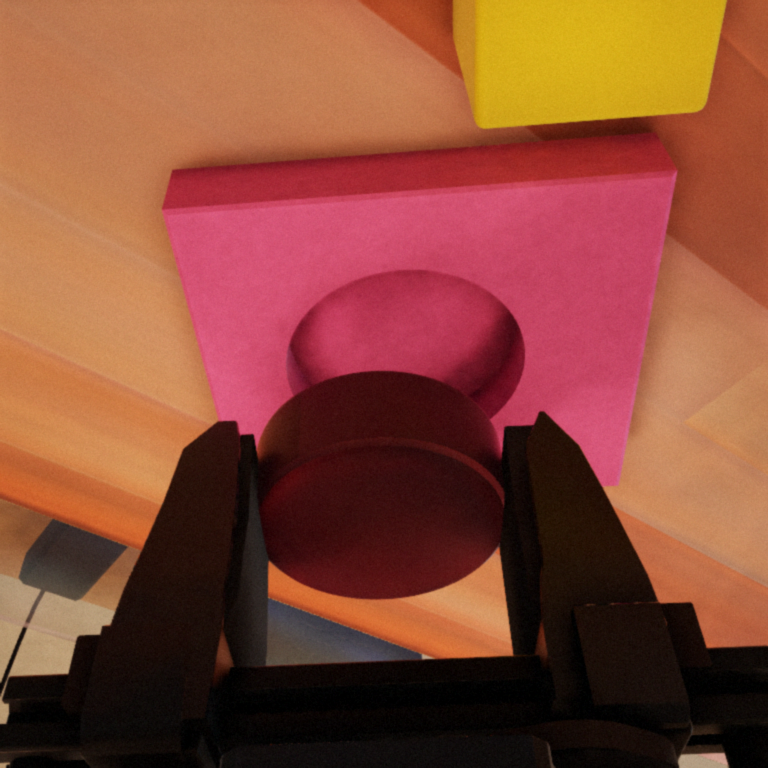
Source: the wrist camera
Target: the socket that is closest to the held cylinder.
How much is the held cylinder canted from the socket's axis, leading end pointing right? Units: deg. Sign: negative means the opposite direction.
1

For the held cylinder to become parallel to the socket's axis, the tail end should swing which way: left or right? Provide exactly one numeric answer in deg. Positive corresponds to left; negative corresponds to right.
-1

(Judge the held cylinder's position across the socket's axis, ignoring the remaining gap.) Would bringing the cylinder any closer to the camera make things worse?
No

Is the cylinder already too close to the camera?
No
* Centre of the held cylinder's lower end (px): (378, 454)
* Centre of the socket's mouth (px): (405, 367)
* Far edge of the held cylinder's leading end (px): (385, 528)
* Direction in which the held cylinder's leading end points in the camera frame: [-0.03, -0.68, 0.73]
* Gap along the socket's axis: 16 mm
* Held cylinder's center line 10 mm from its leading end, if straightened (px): (380, 498)
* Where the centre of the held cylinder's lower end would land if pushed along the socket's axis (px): (375, 390)
